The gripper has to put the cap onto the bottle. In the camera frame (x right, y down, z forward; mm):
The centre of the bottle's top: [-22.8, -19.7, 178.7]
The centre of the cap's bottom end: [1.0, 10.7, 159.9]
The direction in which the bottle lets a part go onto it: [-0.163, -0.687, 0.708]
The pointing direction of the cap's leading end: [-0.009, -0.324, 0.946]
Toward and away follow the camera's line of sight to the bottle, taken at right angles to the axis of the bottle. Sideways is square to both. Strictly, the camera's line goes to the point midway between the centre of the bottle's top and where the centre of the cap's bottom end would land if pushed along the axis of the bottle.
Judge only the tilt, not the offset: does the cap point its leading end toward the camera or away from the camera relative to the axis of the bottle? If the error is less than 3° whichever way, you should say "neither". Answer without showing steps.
away

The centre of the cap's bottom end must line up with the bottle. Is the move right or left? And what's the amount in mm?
17.0 mm left

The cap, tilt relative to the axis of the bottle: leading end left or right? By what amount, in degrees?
6° right

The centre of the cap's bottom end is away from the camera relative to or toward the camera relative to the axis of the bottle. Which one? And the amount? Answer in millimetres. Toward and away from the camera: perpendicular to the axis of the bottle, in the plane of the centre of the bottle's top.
10.1 mm away
